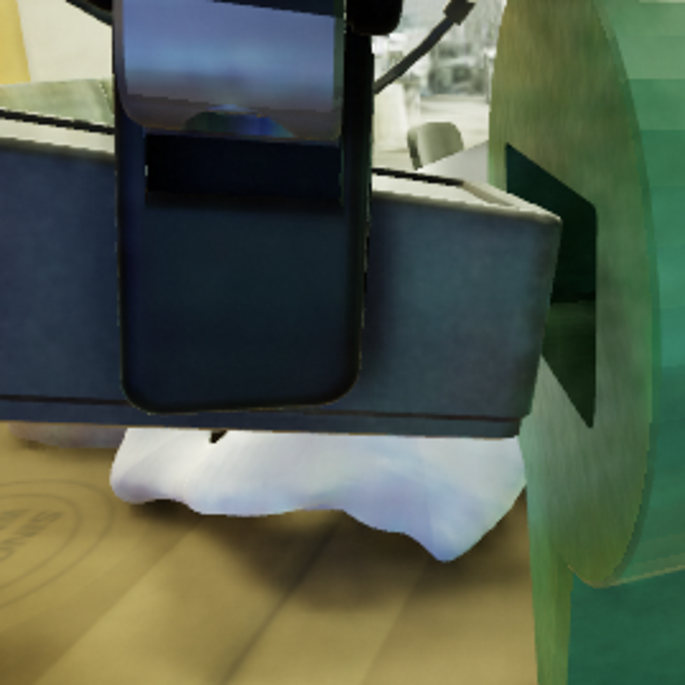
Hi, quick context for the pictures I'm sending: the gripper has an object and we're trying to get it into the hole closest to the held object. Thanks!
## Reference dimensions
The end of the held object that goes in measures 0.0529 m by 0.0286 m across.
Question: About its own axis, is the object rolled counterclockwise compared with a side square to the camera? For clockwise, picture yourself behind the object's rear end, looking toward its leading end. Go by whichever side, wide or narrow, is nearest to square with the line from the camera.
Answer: no

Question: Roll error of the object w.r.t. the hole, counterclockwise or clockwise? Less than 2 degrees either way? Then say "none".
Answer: counterclockwise

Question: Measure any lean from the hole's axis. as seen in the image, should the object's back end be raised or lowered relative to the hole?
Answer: it should be lowered.

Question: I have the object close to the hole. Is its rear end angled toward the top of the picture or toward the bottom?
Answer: Top

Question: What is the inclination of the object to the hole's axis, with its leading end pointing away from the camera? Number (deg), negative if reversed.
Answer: +2.6

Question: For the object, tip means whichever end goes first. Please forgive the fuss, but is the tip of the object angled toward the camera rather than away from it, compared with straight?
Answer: No

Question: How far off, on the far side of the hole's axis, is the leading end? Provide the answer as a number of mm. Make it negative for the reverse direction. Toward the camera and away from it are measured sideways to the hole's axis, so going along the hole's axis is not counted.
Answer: -6.5

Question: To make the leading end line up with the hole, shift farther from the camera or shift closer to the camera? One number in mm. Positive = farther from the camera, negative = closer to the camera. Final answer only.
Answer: +6.5

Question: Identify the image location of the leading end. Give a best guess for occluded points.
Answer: [507, 288]

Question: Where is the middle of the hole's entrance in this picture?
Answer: [542, 266]

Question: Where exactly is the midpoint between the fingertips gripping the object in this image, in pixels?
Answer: [265, 362]

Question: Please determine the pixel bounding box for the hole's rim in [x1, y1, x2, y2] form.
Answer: [504, 141, 597, 439]

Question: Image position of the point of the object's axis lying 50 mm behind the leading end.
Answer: [117, 246]

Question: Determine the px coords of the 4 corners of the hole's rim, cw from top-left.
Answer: [504, 141], [597, 207], [595, 439], [508, 303]

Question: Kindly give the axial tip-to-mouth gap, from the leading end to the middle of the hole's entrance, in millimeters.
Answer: 7.2 mm

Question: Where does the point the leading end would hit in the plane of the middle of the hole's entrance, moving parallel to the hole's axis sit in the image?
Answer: [554, 284]
